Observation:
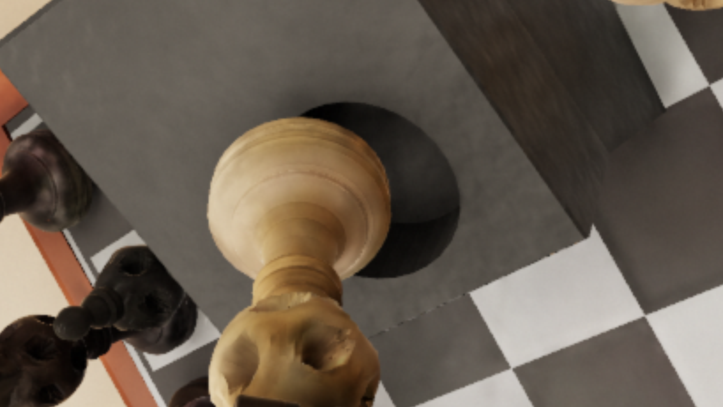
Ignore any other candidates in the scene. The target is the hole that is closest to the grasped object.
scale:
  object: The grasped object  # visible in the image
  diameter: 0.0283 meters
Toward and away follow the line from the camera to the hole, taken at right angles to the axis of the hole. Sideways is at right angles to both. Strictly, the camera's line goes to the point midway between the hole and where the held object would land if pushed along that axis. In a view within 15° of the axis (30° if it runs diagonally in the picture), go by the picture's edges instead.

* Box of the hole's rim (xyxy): [267, 102, 460, 278]
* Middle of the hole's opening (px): (362, 193)
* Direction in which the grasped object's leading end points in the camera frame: [-0.09, -0.50, 0.86]
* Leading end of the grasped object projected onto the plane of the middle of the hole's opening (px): (320, 165)
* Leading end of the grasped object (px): (300, 192)

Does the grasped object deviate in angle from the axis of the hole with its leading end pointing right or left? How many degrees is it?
Left, 17°
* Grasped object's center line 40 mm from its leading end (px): (294, 357)
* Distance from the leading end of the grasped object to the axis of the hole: 8 mm
